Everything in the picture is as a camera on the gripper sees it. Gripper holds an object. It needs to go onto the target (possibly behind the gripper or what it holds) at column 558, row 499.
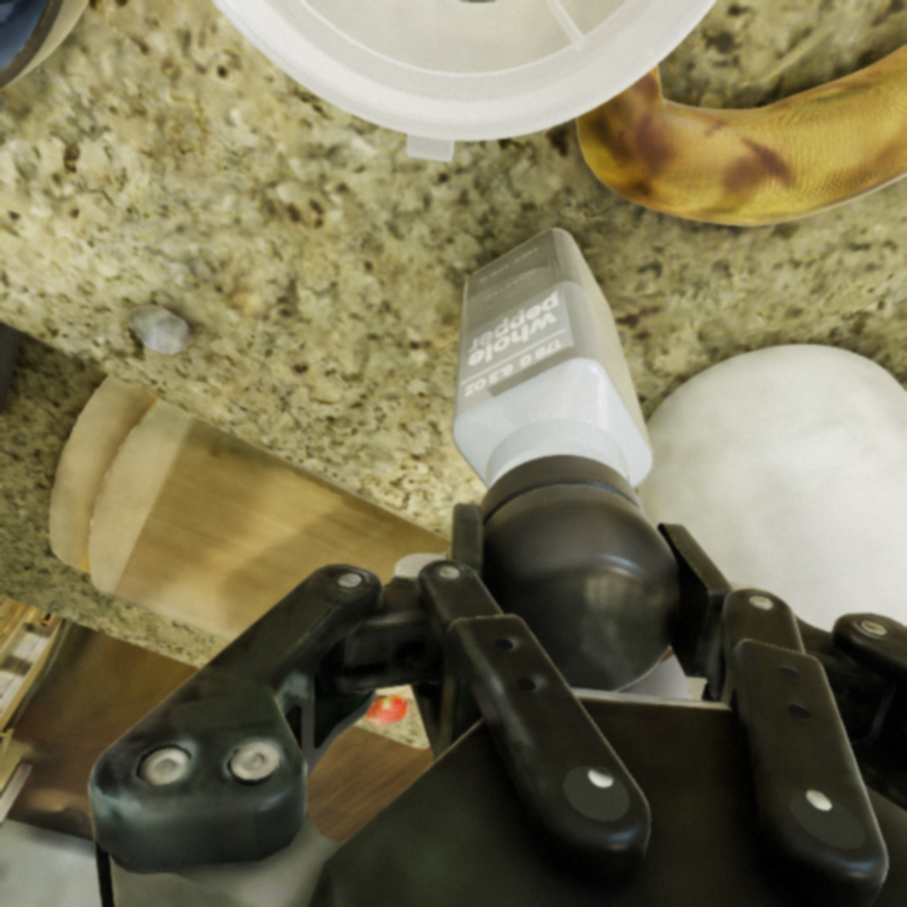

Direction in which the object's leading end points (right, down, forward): [0.04, -0.49, 0.87]
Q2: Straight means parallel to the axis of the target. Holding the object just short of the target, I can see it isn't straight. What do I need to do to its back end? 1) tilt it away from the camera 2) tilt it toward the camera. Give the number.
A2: 1
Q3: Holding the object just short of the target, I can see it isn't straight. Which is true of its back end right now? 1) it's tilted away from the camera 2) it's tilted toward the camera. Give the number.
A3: 2
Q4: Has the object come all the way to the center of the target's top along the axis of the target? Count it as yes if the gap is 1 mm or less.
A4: No
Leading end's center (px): (558, 526)
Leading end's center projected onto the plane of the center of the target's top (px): (555, 499)
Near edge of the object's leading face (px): (549, 454)
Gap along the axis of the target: 11.1 mm
